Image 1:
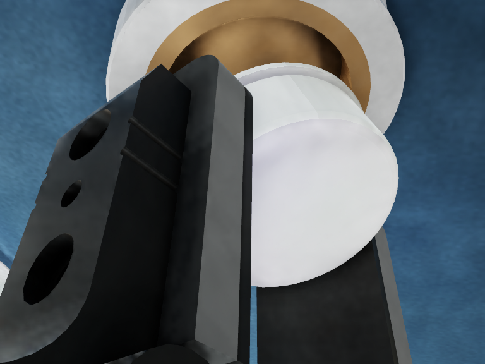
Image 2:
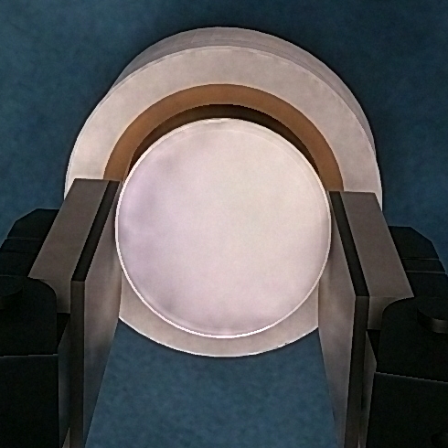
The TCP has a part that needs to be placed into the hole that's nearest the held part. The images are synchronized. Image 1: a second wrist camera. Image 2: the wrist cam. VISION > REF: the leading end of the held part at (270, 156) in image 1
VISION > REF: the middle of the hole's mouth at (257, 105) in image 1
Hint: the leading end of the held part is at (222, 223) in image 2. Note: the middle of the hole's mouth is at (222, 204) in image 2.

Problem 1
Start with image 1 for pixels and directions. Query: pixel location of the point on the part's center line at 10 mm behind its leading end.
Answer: (291, 195)
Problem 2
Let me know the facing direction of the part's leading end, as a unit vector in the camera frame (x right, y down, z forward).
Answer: [-0.26, -0.59, 0.77]
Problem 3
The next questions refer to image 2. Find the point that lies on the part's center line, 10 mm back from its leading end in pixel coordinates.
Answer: (222, 225)
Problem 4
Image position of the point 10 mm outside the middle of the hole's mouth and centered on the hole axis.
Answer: (220, 221)
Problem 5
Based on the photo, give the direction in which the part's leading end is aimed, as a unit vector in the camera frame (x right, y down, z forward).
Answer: [0.02, 0.12, 0.99]
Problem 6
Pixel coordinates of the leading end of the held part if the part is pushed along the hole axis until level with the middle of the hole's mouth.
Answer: (224, 201)
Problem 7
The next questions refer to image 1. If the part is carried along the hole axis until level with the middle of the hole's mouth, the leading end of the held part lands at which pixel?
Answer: (261, 104)
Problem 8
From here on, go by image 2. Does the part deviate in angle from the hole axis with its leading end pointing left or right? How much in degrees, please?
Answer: Left, 1.5°
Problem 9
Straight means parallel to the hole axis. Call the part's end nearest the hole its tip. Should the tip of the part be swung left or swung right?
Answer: It should be swung right.
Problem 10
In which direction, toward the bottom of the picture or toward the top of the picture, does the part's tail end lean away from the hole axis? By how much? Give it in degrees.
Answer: Up, 13.4°
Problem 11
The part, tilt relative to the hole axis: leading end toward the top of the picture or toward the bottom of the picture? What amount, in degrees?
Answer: Down, 13.4°
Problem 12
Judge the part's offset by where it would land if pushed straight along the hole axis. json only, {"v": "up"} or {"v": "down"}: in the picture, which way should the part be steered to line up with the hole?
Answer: {"v": "down"}
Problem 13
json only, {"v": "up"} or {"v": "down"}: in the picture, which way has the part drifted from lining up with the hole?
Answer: {"v": "up"}
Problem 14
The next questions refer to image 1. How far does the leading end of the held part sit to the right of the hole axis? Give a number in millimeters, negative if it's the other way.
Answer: 0.7
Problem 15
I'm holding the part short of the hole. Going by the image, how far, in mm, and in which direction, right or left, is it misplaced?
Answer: 0.7 mm, right
